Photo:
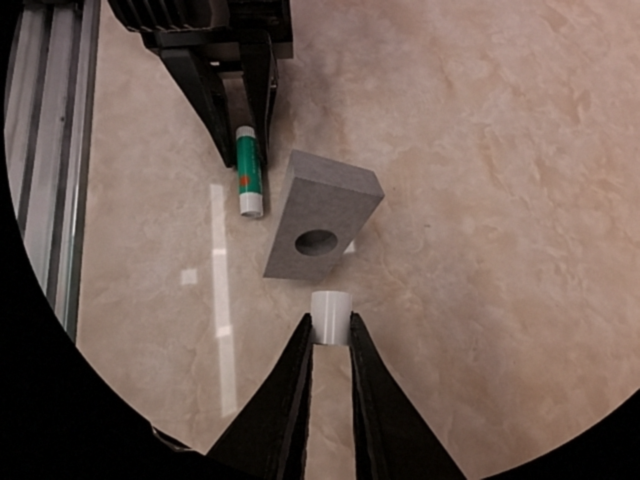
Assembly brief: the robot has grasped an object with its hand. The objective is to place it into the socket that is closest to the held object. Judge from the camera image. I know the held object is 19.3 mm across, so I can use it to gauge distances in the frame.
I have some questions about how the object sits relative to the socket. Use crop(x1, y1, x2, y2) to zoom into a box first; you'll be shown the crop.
crop(240, 200, 440, 400)
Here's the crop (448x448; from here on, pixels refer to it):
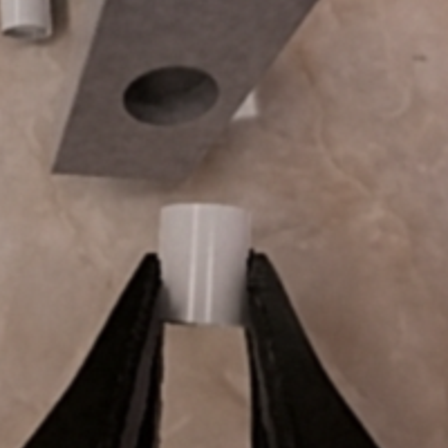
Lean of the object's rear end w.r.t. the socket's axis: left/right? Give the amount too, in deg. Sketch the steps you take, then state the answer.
Leading end at [205, 212]
20 mm back along its center line: [202, 313]
If it were straight, that would be at [221, 309]
The difference has a component of 19.4 px left
At about 5.08 px/mm, that's 19.4 / 5.08 = 3.8 mm
Its rear end leans asin(3.8 / 20) = 11° that way, so its leading end points right
So: Left, 11 deg
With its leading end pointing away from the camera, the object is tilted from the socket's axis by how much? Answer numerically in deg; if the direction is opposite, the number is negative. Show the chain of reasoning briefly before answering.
If it were straight, the object would be seen about 66° from end-on
It's seen about 80° from end-on
Its rear end leans 80 - 66 = 14° farther from the camera, so its leading end points closer to the camera
So: -14
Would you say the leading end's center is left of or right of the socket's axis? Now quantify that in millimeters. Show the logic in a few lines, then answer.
Leading end at [205, 212], socket at [171, 98]
Gap along the axis ≈ 32.5 mm
Pushed straight in, it lands at [186, 95]
Its miss has a component of 15.1 px right
Scale that way ≈ 3.85 px/mm
Offset = 15.1 / 3.85 = 3.9 mm
So: Right, 3.9 mm
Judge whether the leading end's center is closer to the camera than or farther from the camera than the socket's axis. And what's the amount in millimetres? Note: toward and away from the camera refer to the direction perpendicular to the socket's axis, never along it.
Closer, 0.2 mm
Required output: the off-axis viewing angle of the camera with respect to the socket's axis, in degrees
53 deg
